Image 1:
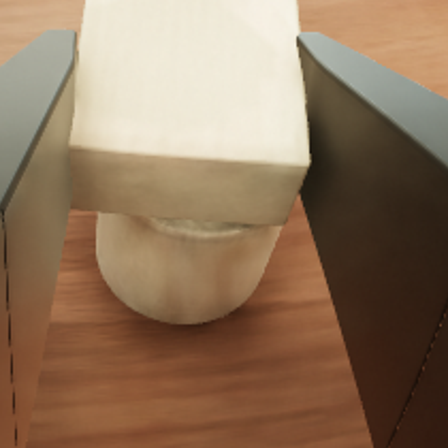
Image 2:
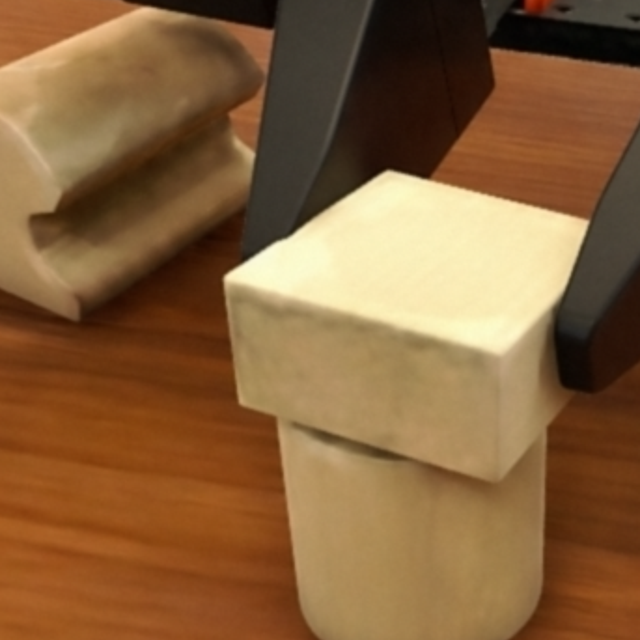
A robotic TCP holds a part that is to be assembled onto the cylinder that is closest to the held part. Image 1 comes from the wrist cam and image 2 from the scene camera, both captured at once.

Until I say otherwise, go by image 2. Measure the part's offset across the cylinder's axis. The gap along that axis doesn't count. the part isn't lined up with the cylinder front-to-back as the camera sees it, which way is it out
forward, toward the camera
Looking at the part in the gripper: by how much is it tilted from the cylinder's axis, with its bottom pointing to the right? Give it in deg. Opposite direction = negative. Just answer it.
-1.0
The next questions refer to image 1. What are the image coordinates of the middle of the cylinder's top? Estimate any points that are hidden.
[204, 145]
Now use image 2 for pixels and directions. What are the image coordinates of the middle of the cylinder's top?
[413, 379]
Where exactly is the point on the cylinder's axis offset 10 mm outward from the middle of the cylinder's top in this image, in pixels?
[408, 299]
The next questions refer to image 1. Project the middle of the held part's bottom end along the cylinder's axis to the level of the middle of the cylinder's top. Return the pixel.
[179, 138]
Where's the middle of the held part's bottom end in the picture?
[180, 130]
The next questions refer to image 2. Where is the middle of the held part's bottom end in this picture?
[438, 375]
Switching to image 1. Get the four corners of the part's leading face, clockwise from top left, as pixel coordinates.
[88, 43], [278, 59], [286, 228], [64, 210]
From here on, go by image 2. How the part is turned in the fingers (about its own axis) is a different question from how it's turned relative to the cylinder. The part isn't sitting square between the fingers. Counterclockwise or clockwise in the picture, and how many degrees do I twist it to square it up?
Counterclockwise, 5.5°
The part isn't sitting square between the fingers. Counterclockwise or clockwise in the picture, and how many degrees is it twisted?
Clockwise, 5.5°
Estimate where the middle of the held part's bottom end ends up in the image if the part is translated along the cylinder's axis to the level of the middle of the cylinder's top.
[439, 391]
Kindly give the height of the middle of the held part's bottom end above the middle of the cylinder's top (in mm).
2.1 mm
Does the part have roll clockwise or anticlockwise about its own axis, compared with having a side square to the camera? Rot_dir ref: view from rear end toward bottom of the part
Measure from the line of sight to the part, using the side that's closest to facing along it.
Clockwise
